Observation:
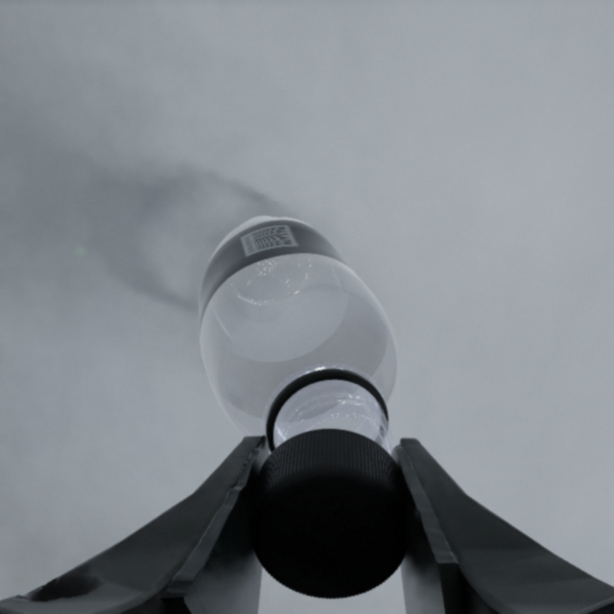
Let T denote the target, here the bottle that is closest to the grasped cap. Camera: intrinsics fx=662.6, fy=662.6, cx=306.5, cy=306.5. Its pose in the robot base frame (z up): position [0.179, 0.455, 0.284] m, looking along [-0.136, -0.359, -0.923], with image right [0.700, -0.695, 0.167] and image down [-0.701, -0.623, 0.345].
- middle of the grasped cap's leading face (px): (330, 492)
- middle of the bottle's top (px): (340, 460)
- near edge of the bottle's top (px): (325, 415)
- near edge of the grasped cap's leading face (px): (308, 430)
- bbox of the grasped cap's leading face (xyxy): [256, 428, 404, 551]
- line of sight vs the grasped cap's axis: 36 degrees
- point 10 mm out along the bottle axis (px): (350, 486)
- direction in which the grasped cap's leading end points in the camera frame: [0.04, -0.35, 0.94]
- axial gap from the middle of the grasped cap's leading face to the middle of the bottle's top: 16 mm
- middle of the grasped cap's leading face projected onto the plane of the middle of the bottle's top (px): (316, 450)
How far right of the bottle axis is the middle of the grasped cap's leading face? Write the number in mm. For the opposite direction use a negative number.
-4
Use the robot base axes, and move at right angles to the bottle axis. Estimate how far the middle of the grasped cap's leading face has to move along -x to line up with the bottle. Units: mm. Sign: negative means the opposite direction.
-2
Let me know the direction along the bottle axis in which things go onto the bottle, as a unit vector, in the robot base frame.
[0.00, 0.00, -1.00]
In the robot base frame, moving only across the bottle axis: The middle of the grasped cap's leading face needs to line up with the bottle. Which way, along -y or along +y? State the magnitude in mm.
6 mm -y
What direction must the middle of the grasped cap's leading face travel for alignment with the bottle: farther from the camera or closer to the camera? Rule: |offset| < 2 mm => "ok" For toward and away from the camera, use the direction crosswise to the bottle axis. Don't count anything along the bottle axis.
farther
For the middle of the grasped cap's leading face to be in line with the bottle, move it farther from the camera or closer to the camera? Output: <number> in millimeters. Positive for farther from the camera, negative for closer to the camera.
5
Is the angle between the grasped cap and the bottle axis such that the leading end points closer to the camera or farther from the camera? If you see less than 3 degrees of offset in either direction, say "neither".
farther
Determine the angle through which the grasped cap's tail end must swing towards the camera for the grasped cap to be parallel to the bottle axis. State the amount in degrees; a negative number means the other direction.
-4
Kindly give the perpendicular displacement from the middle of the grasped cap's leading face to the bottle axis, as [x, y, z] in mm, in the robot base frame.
[1.7, -6.2, 0.0]
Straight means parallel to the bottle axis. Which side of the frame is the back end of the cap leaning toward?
Left
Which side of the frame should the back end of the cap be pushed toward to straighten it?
Right
